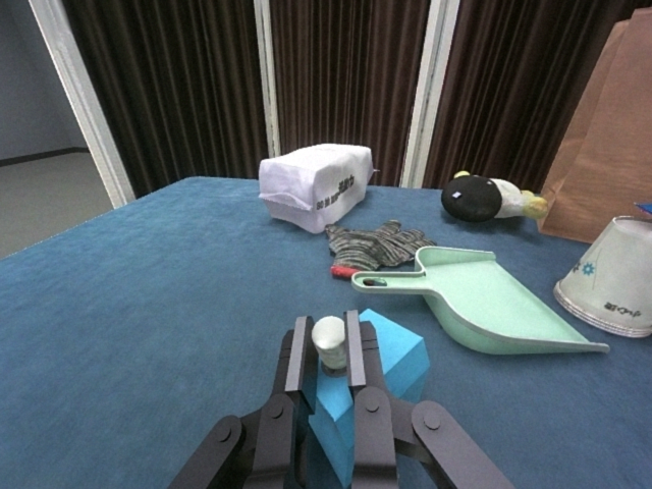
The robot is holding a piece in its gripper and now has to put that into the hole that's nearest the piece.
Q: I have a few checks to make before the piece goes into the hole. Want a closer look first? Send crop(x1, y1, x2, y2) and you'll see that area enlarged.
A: crop(300, 290, 410, 400)
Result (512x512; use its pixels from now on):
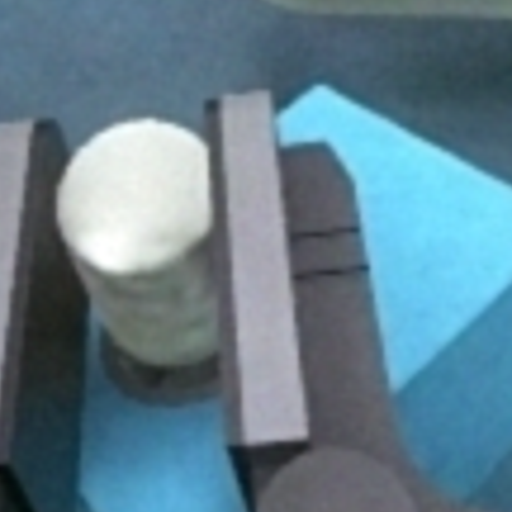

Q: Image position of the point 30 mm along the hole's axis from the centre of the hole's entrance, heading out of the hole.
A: [104, 117]

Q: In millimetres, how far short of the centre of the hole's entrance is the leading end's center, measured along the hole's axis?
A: 5.1 mm

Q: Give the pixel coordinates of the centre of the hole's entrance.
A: [190, 321]

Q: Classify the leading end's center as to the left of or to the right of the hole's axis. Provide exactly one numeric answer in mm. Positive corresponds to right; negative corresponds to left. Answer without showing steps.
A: -0.3

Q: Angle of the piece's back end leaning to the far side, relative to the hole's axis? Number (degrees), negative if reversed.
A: -19

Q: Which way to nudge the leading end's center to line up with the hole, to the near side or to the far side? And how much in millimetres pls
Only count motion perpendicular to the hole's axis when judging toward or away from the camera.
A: Far side, 0.3 mm

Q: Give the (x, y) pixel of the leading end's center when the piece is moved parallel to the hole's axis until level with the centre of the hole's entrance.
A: [188, 324]

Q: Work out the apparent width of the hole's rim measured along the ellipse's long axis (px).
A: 161 px

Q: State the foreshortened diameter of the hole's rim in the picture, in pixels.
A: 119 px

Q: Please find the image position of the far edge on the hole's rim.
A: [168, 269]

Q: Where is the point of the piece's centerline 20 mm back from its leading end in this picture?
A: [139, 197]

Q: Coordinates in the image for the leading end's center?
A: [175, 292]

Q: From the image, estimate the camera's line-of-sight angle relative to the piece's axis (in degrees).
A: 29 degrees

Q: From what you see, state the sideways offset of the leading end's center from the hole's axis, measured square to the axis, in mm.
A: 0.5 mm
